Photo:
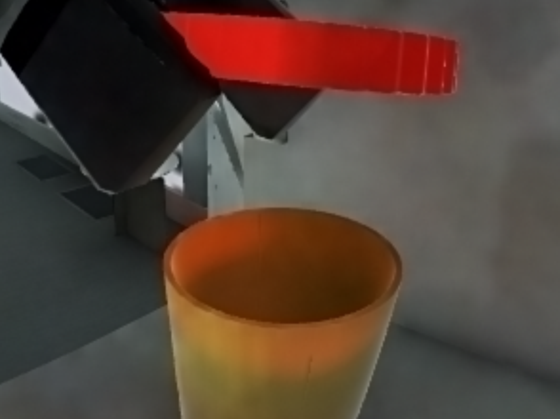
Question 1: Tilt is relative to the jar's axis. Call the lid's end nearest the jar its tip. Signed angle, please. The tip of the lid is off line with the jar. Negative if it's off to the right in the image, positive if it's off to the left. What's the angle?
5°

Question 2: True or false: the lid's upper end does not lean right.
false

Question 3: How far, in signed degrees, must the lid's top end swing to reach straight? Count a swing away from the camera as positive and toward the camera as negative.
-8°

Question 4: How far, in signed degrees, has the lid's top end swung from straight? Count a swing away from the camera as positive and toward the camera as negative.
+8°

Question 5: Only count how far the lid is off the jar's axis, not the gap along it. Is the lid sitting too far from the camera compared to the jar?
No

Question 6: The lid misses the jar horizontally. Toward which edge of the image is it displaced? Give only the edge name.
right

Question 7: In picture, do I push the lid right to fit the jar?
No

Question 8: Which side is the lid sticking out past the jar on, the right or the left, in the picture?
right
